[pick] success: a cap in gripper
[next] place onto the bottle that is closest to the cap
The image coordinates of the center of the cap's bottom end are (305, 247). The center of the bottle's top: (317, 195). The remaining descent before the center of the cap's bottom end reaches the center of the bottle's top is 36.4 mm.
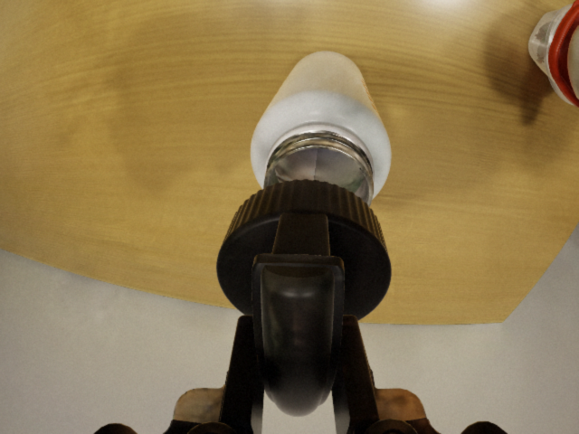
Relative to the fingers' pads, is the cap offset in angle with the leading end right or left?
Right

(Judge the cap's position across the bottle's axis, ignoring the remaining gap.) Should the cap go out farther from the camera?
No

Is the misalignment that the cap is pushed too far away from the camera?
Yes

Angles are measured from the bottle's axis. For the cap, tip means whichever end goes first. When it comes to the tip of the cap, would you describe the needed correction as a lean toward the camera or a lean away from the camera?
Toward

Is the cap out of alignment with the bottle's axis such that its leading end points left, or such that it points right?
Left

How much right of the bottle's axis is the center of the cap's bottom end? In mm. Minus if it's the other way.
-2.9

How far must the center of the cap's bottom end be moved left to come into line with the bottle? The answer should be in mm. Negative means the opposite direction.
-2.9

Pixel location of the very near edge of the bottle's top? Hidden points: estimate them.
(323, 144)

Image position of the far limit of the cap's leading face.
(299, 296)

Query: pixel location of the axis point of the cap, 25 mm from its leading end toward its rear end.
(302, 290)

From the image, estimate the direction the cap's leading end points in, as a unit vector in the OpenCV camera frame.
[0.08, -0.57, 0.82]

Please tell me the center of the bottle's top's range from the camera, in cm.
15.4 cm

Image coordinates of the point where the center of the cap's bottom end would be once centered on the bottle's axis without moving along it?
(312, 243)

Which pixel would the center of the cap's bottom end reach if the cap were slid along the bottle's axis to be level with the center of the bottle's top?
(311, 198)

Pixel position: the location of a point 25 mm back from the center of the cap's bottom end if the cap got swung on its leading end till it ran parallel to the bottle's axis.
(298, 293)
